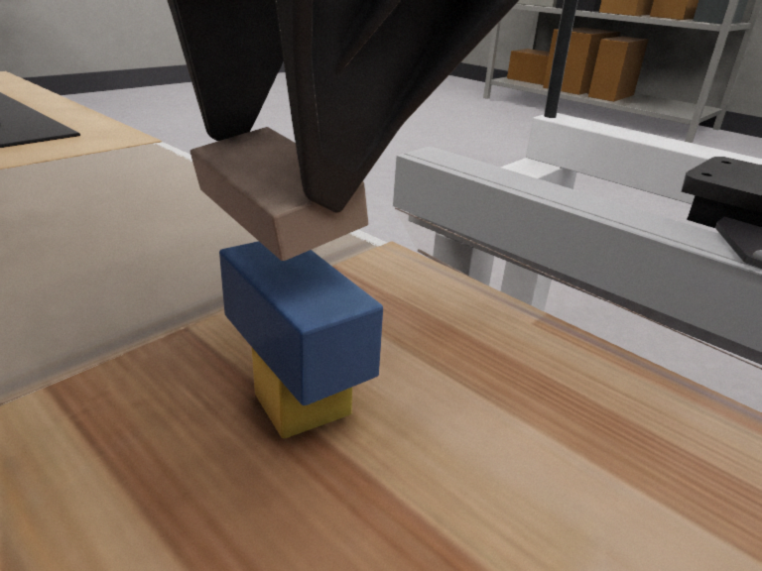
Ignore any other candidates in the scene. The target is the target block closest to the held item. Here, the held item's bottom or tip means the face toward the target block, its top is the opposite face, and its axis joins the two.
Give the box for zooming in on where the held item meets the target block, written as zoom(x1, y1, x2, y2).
zoom(110, 90, 490, 470)
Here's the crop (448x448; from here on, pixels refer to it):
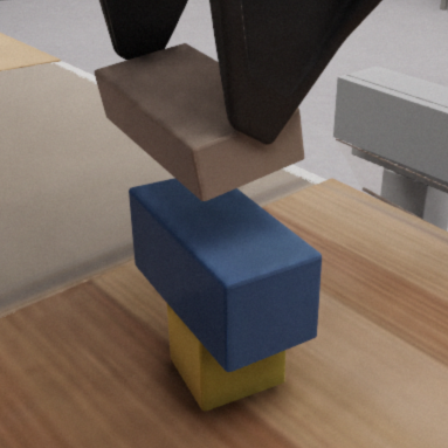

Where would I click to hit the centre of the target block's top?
[218, 217]

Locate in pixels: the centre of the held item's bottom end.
[197, 135]

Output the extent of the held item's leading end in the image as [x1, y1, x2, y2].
[105, 86, 306, 202]

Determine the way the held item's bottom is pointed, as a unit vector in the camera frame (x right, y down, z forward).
[0.08, 0.81, 0.58]

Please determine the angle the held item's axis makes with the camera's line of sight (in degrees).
64

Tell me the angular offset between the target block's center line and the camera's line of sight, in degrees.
62

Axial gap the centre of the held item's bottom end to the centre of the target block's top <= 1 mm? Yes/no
no

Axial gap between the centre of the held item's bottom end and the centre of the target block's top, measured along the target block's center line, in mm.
21.0 mm

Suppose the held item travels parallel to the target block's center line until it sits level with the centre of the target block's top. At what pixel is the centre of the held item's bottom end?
[200, 207]

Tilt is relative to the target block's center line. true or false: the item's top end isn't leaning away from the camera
true

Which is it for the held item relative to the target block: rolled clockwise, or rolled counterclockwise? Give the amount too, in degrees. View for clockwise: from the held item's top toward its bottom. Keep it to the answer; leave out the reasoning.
0°

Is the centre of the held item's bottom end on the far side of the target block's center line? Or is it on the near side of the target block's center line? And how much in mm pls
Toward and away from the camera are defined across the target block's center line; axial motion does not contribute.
6.1 mm to the far side

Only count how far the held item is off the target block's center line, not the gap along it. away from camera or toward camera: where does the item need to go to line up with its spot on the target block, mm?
toward camera, 6.1 mm

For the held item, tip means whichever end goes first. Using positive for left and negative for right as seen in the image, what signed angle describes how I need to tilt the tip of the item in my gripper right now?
9°

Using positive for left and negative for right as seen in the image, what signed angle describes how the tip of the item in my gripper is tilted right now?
-9°

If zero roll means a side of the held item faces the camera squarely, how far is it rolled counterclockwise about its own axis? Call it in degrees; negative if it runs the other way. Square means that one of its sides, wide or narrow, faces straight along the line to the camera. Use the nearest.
22
